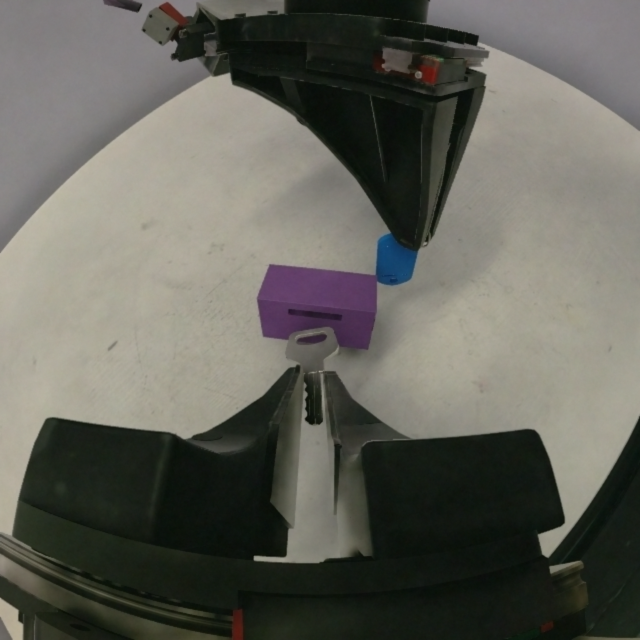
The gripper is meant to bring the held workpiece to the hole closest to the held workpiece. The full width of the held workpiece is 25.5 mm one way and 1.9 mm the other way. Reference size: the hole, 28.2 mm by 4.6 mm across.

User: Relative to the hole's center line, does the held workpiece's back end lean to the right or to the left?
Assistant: Right

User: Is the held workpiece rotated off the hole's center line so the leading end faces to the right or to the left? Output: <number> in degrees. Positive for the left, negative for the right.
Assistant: 9

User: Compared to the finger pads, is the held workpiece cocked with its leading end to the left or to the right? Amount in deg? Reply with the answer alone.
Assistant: 1° left

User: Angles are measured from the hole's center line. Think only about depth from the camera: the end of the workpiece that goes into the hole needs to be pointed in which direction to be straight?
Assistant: Toward the camera

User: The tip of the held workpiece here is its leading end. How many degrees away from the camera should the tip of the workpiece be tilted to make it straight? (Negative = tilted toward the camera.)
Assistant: -2°

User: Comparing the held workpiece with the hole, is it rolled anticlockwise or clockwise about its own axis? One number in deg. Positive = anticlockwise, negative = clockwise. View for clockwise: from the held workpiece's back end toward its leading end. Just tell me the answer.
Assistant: 13

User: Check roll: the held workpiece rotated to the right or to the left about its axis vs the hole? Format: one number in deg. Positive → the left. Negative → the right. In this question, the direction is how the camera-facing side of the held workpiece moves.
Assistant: 13

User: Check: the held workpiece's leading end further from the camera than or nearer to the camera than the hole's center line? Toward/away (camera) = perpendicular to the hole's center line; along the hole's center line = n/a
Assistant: Nearer

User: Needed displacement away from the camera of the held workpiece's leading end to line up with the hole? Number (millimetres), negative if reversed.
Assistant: 2.0

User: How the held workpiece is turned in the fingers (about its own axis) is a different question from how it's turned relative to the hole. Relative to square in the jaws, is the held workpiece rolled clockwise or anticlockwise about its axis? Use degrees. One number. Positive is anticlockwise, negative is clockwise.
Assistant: 10

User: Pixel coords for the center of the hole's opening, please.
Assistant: (314, 314)

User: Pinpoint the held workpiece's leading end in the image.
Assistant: (311, 330)

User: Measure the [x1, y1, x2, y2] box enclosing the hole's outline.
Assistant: [288, 308, 342, 320]

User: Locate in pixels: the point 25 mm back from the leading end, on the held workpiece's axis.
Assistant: (312, 373)

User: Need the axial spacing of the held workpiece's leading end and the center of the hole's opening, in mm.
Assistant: 12.4

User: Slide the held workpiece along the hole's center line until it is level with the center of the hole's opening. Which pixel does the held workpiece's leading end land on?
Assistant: (314, 312)

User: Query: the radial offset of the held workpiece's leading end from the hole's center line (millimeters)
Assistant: 2.0
